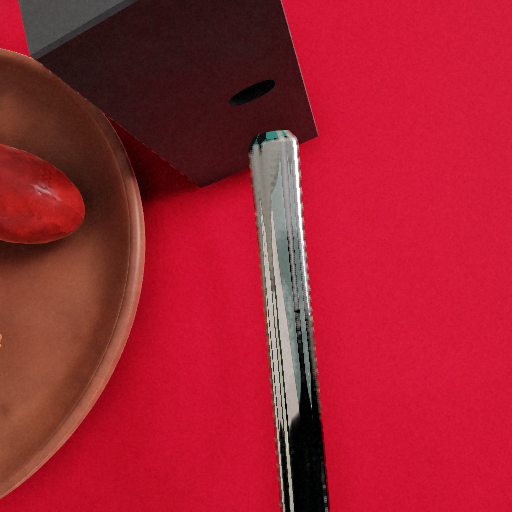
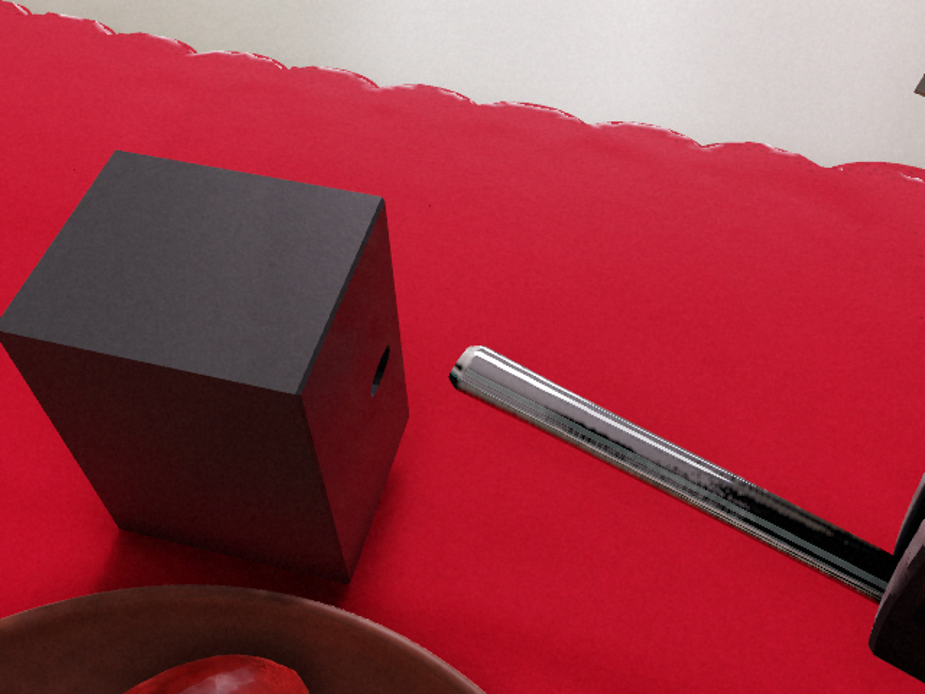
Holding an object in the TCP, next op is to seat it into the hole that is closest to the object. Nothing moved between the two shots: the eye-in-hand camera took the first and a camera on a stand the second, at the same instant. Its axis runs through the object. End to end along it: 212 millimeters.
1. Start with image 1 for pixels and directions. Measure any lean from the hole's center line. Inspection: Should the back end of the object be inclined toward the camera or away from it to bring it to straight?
The back end should be inclined 5.9° toward the camera.
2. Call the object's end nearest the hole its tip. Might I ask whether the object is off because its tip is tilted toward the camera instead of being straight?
Yes
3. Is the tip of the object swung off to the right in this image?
Yes.
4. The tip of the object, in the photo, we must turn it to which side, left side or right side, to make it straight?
left
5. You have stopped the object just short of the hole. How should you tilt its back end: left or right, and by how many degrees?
Right, 15.4°
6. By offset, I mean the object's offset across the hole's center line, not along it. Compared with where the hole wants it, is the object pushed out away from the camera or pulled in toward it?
Pulled in
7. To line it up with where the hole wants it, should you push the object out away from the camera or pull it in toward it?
Push out
